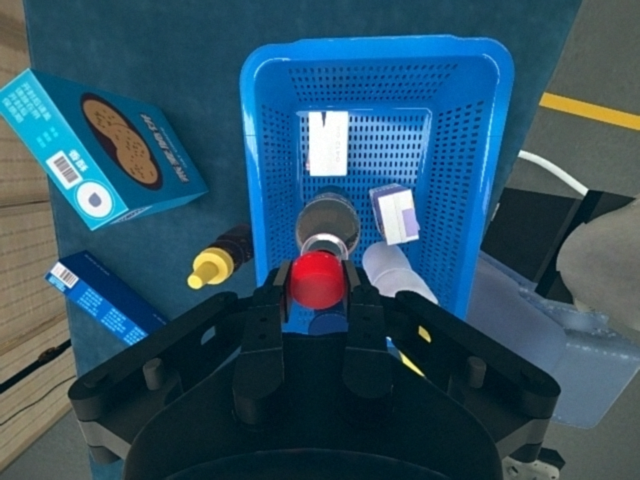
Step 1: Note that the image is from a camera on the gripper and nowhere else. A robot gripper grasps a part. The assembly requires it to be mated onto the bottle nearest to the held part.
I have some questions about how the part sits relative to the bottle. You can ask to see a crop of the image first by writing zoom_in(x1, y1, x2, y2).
zoom_in(280, 200, 380, 300)
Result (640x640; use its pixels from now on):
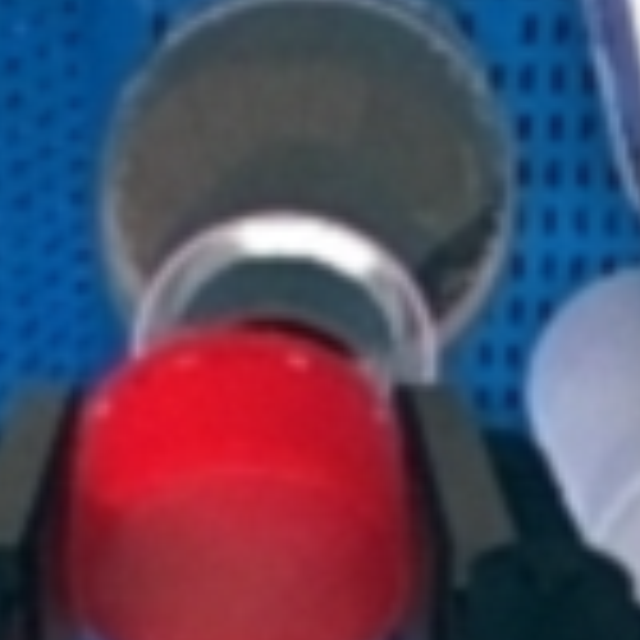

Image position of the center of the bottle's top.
(274, 420)

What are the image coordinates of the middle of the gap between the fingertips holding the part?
(240, 499)

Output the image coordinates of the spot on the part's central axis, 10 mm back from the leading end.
(239, 533)

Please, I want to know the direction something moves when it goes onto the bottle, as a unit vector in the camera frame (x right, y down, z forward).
[0.07, -0.30, 0.95]

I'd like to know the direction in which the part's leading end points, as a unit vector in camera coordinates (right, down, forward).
[-0.01, -0.54, 0.84]

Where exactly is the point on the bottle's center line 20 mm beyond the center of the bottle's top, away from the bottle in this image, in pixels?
(261, 512)

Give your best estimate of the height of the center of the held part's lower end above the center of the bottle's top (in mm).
9.1 mm

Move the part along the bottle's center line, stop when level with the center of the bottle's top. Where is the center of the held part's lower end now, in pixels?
(246, 422)

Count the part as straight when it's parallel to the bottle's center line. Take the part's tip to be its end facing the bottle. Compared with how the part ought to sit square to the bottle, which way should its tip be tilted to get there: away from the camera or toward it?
Away from the camera

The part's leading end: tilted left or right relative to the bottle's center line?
left

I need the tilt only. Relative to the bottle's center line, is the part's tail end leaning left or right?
right
